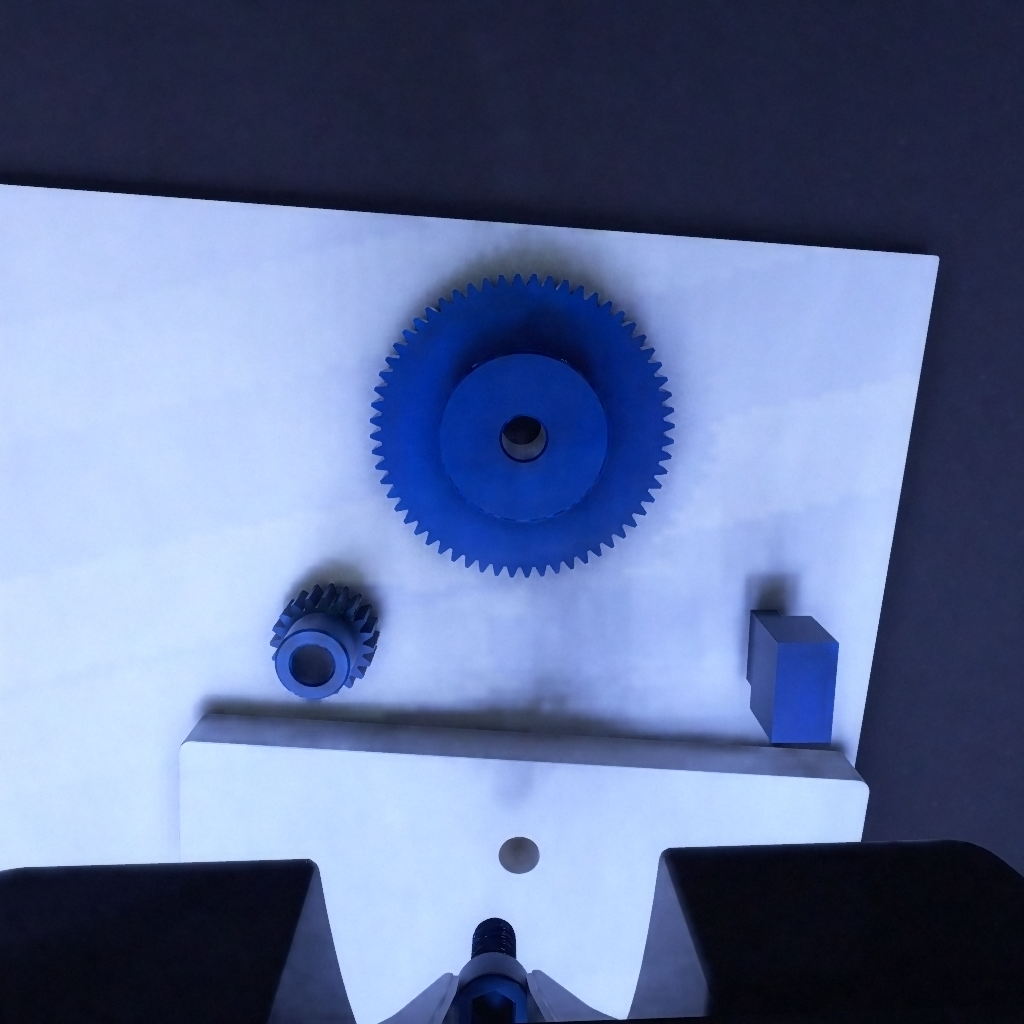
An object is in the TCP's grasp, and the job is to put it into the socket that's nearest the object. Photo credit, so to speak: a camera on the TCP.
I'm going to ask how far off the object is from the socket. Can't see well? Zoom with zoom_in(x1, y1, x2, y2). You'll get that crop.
zoom_in(310, 664, 670, 1024)
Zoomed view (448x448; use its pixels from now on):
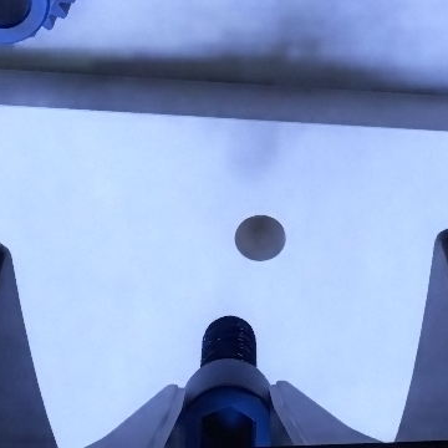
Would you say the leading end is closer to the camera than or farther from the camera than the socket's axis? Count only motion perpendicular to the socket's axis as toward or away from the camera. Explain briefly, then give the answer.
Leading end at (229, 341), socket at (260, 238)
Gap along the axis ≈ 31.2 mm
Pushed straight in, it lands at (230, 222)
Its miss has a component of 16.7 px closer to the camera
Scale that way ≈ 5.04 px/mm
Offset = 16.7 / 5.04 = 3.3 mm
So: Closer
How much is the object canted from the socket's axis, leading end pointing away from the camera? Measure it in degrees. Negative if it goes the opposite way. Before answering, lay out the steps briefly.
If it were straight, the object would be seen about 38° from end-on
It's seen about 22° from end-on
Its back end leans 38 - 22 = 16° closer to the camera, so its leading end points farther from the camera
So: +16
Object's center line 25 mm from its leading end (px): (227, 423)
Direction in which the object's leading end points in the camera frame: [-0.01, 0.05, 1.00]
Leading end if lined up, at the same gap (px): (264, 359)
